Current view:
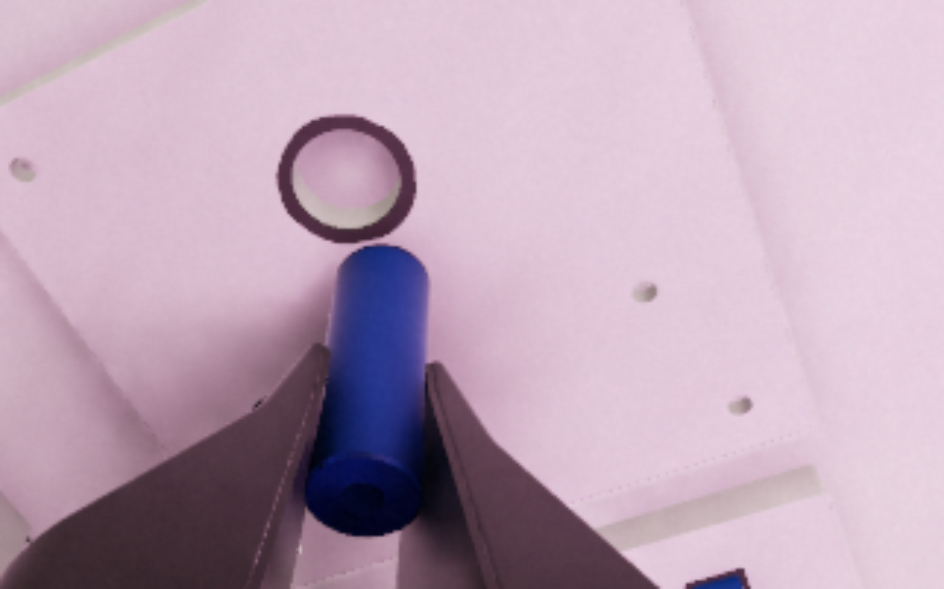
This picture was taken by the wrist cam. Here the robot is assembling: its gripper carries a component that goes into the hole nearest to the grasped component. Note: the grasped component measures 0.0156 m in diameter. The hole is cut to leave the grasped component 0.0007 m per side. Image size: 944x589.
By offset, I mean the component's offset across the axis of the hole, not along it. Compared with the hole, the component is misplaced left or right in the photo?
Right

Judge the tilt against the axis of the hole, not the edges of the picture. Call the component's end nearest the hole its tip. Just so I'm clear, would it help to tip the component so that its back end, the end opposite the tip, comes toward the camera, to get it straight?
Yes

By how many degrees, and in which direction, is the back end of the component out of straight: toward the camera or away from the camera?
4°, away from the camera

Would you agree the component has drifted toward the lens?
No
